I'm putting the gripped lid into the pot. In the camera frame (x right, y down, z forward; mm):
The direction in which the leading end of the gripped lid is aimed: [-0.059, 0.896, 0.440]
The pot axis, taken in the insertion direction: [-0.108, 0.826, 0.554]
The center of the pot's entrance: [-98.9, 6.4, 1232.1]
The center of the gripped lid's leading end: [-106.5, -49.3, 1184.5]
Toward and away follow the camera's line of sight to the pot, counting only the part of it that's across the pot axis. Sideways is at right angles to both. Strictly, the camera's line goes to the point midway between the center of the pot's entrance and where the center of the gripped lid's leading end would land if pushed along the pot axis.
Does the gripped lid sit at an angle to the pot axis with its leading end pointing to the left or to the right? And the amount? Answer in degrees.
3° right
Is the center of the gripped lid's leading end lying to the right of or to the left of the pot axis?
Left
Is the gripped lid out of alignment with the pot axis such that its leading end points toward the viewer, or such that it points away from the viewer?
Toward
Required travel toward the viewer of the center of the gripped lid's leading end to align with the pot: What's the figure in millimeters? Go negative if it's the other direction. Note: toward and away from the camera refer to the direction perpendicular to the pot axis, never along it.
-8
